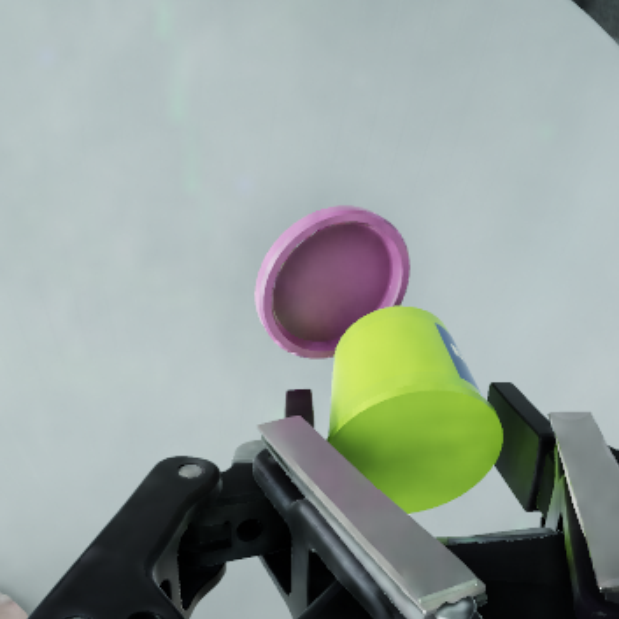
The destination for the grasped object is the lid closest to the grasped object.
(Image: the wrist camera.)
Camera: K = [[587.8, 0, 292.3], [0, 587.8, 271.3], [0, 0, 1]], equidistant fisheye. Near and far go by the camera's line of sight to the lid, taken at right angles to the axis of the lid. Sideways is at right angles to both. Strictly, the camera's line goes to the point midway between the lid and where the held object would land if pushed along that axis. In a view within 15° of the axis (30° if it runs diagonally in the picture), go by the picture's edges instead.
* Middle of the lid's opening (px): [339, 288]
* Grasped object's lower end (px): [392, 352]
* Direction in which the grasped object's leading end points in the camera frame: [-0.01, -0.45, 0.89]
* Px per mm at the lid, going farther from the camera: 2.7
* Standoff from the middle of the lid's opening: 8.0 mm
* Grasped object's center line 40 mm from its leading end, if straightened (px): [464, 420]
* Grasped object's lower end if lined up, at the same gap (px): [350, 298]
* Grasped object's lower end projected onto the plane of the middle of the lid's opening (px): [381, 341]
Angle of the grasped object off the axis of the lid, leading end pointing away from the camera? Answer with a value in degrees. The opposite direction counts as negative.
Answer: 10
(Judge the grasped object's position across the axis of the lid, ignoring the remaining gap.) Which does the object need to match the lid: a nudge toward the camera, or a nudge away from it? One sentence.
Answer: It needs a nudge toward the camera.
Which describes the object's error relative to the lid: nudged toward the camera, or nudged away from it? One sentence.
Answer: It's nudged away from the camera.
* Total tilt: 20°
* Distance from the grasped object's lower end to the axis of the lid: 26.6 mm
